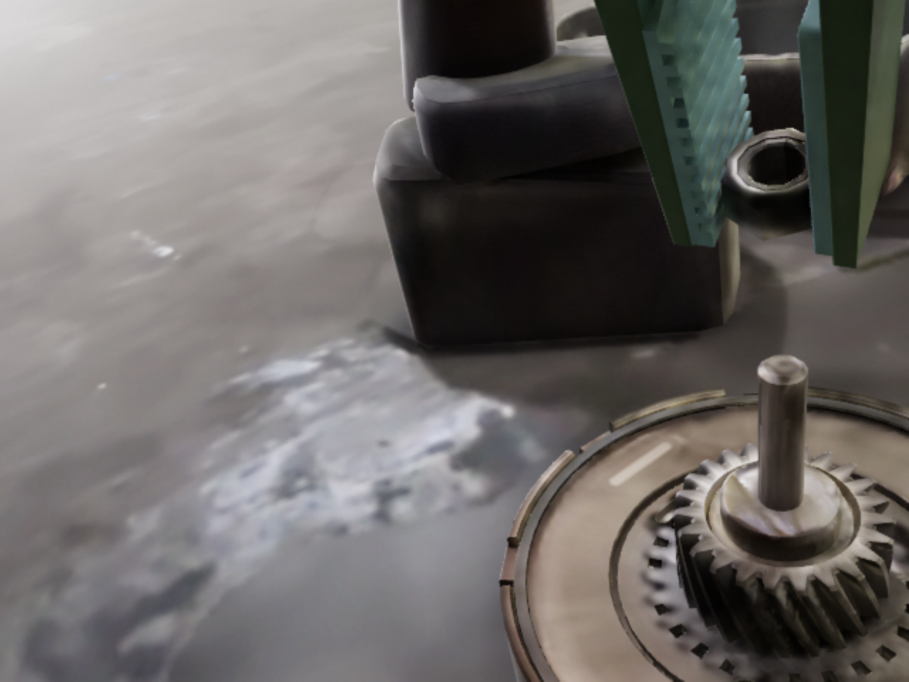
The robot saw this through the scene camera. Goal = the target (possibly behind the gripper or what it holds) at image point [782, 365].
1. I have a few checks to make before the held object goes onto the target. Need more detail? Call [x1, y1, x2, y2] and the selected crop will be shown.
[529, 20, 909, 400]
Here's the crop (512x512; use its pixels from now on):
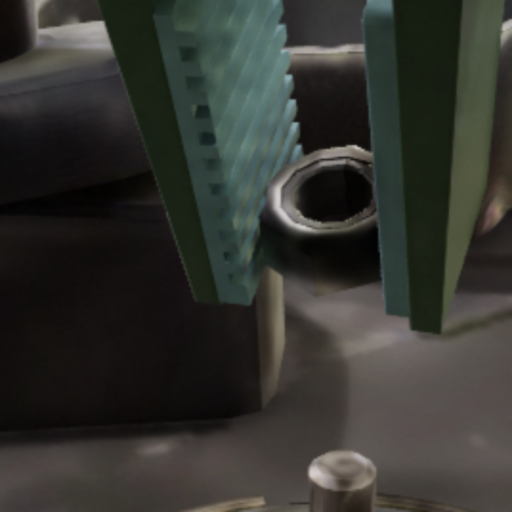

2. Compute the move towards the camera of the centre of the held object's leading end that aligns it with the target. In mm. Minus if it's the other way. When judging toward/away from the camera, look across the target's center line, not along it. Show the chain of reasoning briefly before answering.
Leading end at (337, 240), target at (342, 464)
Gap along the axis ≈ 35.5 mm
Pushed straight on, it lands at (334, 463)
Its miss has a component of 1.3 px away from the camera
Scale that way ≈ 4.28 px/mm
Offset = 1.3 / 4.28 = 0.3 mm
Final answer: +0.3

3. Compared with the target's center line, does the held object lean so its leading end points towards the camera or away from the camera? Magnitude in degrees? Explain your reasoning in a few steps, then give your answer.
If it were straight, the held object would be seen about 62° from end-on
It's seen about 44° from end-on
Its rear end leans 62 - 44 = 18° towards the camera, so its leading end points away from the camera
Final answer: away, 18°

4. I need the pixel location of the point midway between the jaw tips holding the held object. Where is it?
(338, 239)

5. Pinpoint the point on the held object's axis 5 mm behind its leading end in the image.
(334, 212)

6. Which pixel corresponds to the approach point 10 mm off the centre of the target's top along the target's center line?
(343, 407)

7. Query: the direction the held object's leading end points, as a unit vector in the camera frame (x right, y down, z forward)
[0.31, 0.59, 0.74]

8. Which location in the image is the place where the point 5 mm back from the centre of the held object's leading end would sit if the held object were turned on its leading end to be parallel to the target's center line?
(337, 204)
